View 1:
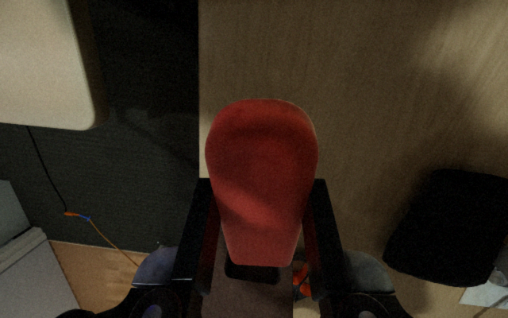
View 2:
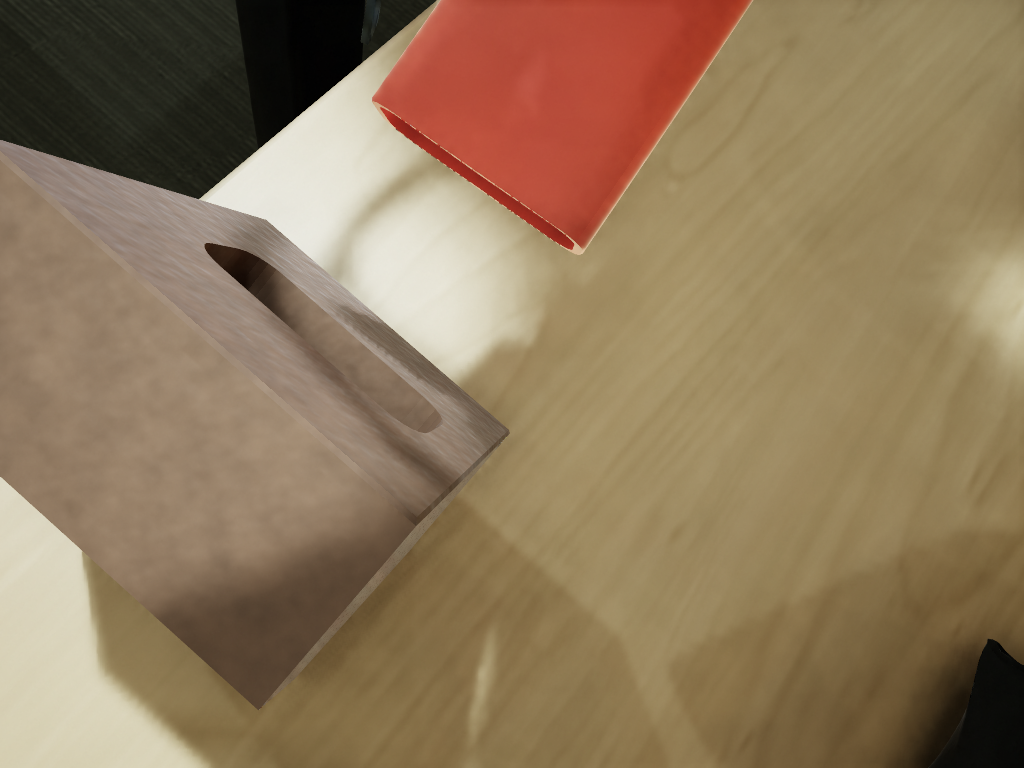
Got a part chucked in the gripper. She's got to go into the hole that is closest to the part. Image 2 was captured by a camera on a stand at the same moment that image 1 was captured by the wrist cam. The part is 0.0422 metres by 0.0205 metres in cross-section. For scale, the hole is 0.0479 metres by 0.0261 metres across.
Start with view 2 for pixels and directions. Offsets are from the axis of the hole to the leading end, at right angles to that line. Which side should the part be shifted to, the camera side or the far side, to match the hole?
The camera side, 2.0 mm.
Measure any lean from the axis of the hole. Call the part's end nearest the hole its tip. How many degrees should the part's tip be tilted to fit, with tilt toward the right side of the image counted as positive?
-4°
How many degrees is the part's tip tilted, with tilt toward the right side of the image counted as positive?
4°
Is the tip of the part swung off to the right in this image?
Yes.
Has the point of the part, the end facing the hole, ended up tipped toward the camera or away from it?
Toward the camera
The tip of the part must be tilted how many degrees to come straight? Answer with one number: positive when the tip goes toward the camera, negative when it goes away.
-6°
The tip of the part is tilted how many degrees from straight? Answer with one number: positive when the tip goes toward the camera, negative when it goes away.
+6°
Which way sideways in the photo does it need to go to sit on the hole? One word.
left
